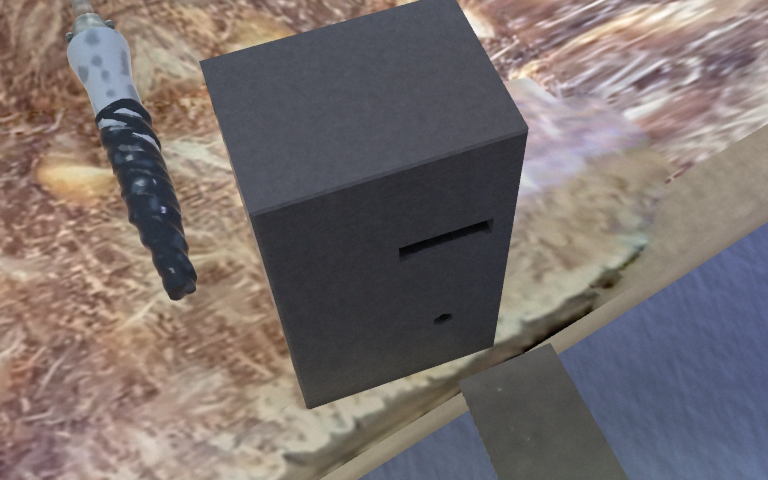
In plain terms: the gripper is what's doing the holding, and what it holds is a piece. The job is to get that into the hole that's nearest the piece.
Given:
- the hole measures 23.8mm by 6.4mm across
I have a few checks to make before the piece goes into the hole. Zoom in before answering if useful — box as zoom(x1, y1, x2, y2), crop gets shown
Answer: zoom(340, 120, 700, 480)
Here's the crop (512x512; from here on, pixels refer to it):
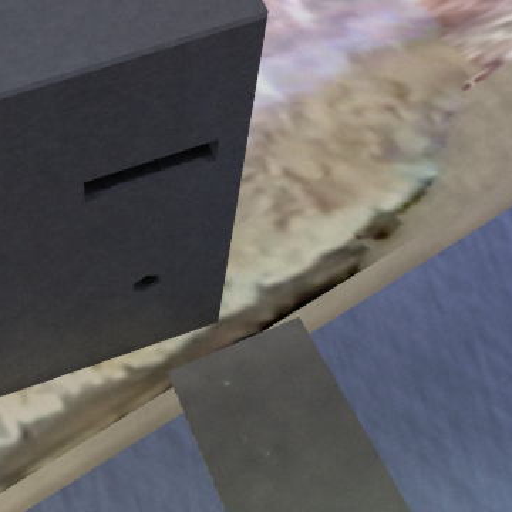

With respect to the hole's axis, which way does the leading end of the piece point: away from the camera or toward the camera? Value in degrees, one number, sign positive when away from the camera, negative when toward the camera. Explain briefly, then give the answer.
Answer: If it were straight, the piece would be seen about 70° from end-on
It's seen about 64° from end-on
Its tail end leans 70 - 64 = 6° toward the camera, so its leading end points away from the camera
Final answer: 6

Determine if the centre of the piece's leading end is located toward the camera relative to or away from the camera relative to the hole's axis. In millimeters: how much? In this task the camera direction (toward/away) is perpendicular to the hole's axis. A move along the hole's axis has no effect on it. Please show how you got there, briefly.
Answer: Leading end at (235, 351), hole at (151, 170)
Gap along the axis ≈ 34.6 mm
Pushed straight in, it lands at (151, 171)
Its miss has a component of 0.4 px away from the camera
Scale that way ≈ 2.91 px/mm
Offset = 0.4 / 2.91 = 0.1 mm
Final answer: 0.1 mm away

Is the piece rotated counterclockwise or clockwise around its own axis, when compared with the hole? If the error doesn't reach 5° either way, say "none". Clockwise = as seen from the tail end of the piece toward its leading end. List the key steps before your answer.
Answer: Across its leading end, its midline runs from (170, 379) to (300, 324)
Matched to the hole, that would run from (169, 374) to (299, 329)
So it's rolled about 8° counterclockwise
Final answer: Counterclockwise

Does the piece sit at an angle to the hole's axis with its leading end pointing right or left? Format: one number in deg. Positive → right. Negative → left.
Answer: -1
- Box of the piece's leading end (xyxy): [167, 316, 300, 386]
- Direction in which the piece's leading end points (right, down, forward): [-0.33, -0.74, 0.59]
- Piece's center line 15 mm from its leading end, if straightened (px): (276, 440)
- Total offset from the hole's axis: 0.1 mm
